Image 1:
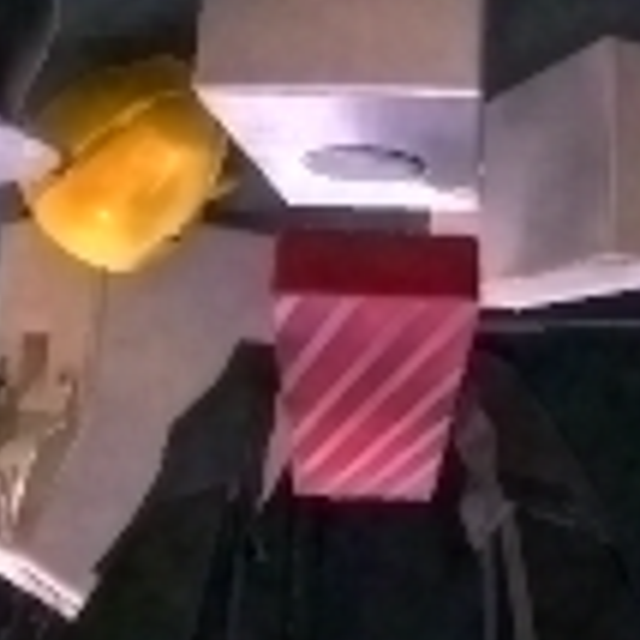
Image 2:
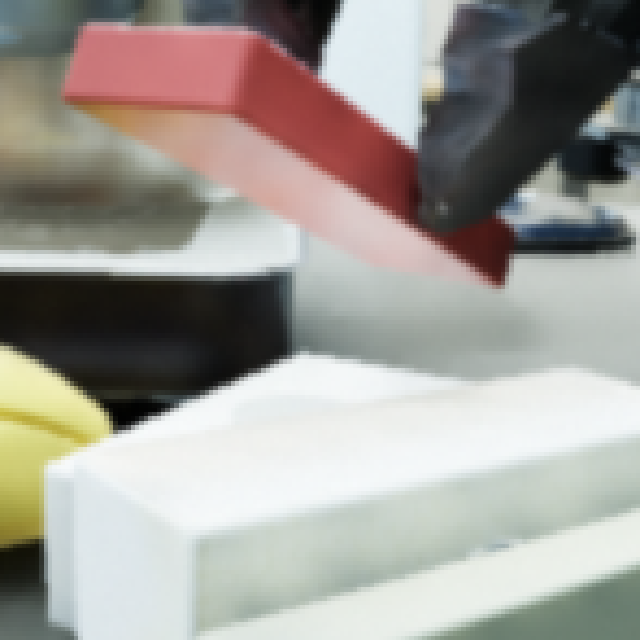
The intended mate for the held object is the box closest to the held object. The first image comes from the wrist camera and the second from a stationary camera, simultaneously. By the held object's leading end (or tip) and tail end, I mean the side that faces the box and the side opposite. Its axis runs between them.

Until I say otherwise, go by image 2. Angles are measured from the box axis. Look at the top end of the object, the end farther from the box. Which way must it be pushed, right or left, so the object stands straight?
Left
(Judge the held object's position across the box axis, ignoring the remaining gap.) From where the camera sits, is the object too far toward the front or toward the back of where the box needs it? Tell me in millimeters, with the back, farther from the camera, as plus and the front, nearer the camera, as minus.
-3 mm
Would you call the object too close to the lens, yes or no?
Yes
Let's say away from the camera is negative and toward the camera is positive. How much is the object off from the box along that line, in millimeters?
+3 mm
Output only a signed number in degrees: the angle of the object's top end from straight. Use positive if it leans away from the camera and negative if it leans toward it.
18
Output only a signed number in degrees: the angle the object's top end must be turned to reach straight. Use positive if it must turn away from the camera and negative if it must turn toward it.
-18
